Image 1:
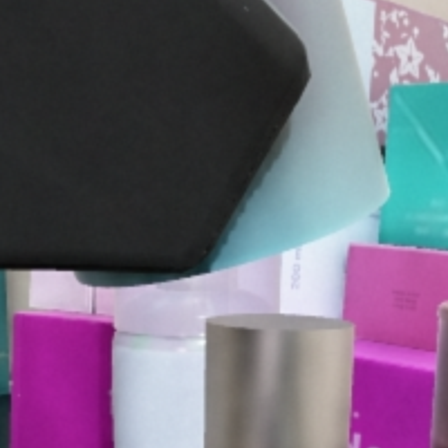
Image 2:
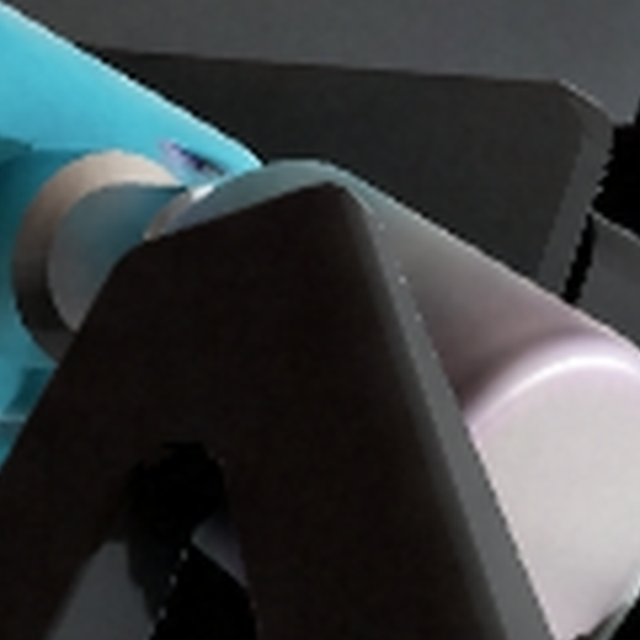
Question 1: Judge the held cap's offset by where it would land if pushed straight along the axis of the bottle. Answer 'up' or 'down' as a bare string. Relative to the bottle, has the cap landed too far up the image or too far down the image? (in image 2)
down

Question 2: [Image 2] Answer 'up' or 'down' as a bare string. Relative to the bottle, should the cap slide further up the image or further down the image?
up

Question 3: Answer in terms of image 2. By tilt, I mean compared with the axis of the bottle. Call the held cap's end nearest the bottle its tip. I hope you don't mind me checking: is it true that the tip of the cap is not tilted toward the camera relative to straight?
No

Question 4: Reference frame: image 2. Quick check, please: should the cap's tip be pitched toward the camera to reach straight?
No

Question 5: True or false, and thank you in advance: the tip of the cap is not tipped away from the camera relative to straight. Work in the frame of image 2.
True

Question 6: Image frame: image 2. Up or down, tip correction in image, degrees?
Down 19°

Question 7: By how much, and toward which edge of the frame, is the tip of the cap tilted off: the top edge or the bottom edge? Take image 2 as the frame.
19° toward the top edge

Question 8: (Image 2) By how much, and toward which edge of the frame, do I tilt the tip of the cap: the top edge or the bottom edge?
19° toward the bottom edge
